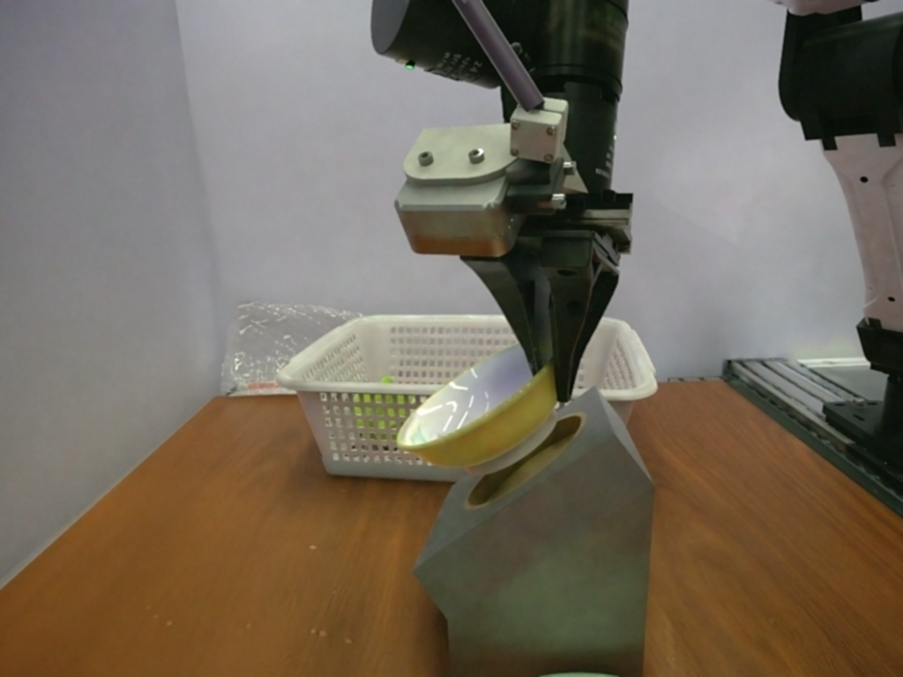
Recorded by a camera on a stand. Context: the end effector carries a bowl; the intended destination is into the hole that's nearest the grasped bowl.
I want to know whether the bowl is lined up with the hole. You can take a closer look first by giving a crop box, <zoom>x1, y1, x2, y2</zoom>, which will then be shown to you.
<zoom>380, 380, 610, 610</zoom>
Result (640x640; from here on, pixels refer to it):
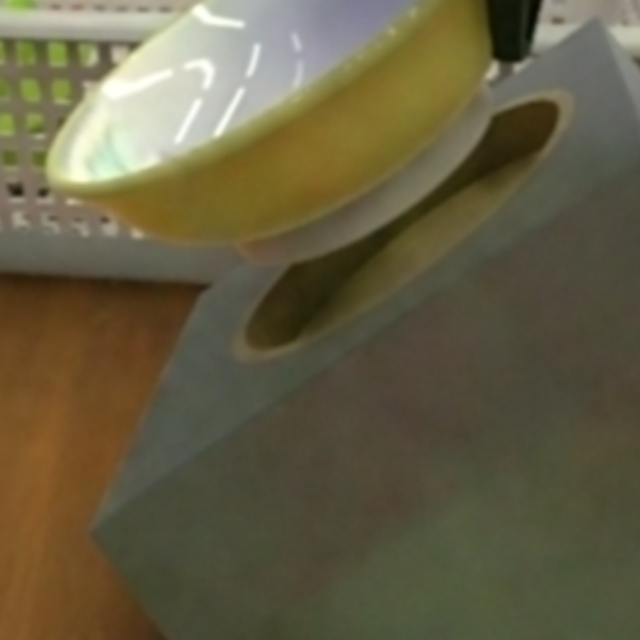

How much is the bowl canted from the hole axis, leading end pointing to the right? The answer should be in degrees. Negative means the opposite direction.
-4

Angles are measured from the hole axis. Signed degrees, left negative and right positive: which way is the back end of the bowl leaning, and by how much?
+4°

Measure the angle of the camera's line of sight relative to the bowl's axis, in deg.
69°

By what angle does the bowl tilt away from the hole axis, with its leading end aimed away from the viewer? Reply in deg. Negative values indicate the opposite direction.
10

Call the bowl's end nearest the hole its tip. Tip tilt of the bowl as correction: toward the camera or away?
As correction, the tip should be tilted 10° toward the camera.

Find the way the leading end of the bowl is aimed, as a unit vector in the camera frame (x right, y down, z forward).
[0.54, 0.83, 0.16]

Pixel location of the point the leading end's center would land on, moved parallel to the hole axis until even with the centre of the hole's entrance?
[399, 215]

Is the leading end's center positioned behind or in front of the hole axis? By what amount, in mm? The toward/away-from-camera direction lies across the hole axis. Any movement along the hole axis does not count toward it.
Unclear from this view: somewhere between 2 mm behind and 13 mm behind. I'd look again from closer, or from another side.

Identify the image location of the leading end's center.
[364, 169]

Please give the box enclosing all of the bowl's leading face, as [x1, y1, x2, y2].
[239, 80, 494, 267]

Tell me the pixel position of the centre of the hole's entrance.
[399, 219]

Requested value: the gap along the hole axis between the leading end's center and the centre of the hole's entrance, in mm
13 mm

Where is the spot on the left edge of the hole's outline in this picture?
[244, 339]
